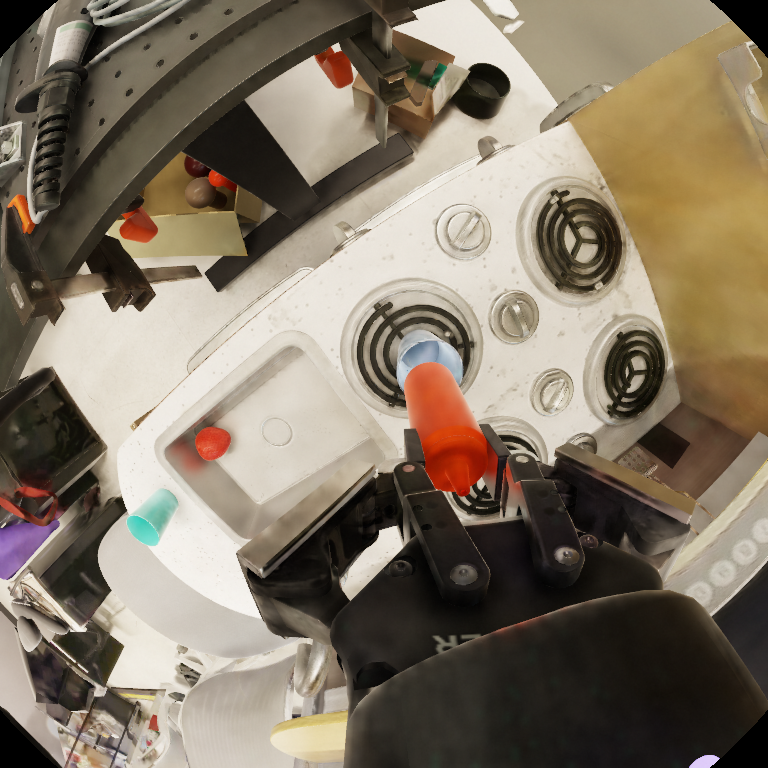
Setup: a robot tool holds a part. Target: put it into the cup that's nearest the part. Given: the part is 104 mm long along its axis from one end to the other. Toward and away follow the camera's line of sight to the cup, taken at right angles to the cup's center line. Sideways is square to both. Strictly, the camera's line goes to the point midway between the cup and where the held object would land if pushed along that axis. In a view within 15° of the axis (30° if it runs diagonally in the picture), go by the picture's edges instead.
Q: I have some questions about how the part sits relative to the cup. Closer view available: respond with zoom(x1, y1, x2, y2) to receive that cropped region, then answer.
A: zoom(320, 270, 580, 530)
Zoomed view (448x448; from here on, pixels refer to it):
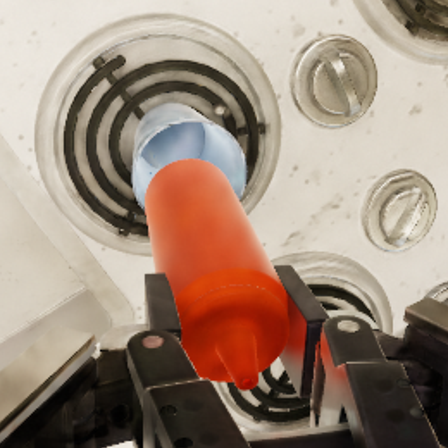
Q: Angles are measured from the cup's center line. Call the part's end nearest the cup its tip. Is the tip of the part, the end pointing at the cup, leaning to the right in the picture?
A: Yes
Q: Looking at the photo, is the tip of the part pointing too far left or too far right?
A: It's pointing too far right.
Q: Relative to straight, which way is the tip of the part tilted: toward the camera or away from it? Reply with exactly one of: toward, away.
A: toward
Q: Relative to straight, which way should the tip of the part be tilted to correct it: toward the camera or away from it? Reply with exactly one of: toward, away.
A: away
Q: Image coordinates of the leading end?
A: (188, 198)
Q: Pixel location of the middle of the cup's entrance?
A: (190, 176)
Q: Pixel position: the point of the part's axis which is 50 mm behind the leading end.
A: (210, 265)
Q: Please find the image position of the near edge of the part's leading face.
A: (168, 162)
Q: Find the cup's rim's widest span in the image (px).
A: 111 px
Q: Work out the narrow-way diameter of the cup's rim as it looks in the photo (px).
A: 105 px
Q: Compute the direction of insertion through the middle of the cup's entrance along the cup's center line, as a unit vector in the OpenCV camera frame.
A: [-0.04, -0.31, 0.95]
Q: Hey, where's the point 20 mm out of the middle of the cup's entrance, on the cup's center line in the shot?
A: (198, 191)
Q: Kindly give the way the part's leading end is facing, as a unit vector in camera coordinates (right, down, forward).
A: [-0.02, -0.40, 0.92]
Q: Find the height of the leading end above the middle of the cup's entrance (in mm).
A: 21.5 mm
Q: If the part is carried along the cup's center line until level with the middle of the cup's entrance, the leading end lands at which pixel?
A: (179, 182)
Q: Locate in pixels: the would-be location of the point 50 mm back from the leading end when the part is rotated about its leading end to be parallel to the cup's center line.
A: (214, 250)
